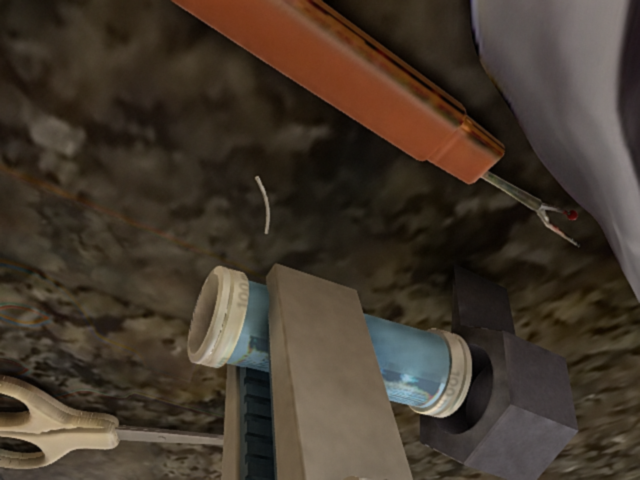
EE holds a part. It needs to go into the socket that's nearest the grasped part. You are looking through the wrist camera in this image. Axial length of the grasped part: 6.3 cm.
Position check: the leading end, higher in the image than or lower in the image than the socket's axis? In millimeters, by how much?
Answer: Higher, 1.7 mm
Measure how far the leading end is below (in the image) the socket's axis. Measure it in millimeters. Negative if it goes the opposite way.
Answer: -1.7
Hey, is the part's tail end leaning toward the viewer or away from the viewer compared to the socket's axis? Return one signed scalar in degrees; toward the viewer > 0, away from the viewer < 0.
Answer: 0
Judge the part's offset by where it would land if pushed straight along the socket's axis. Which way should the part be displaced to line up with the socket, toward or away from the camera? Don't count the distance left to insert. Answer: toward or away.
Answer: toward
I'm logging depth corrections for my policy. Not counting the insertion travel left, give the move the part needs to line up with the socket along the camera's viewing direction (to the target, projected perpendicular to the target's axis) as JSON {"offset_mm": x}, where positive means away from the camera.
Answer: {"offset_mm": -3.2}
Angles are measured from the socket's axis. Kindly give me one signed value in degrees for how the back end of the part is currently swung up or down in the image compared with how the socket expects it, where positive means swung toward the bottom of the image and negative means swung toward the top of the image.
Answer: +6°
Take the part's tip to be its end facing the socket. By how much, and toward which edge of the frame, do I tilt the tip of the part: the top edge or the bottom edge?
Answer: 6° toward the bottom edge
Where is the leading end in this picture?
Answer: [445, 375]
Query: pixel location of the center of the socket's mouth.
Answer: [459, 388]
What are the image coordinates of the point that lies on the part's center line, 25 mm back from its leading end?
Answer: [355, 352]
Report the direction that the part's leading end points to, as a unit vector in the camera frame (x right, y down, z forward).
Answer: [0.89, 0.29, 0.36]
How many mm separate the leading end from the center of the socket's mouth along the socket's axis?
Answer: 2.7 mm
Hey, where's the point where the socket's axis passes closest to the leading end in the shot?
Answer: [450, 385]
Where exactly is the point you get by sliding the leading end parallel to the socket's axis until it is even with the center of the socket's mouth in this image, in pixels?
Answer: [454, 378]
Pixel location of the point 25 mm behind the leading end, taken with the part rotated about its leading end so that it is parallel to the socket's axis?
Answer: [358, 341]
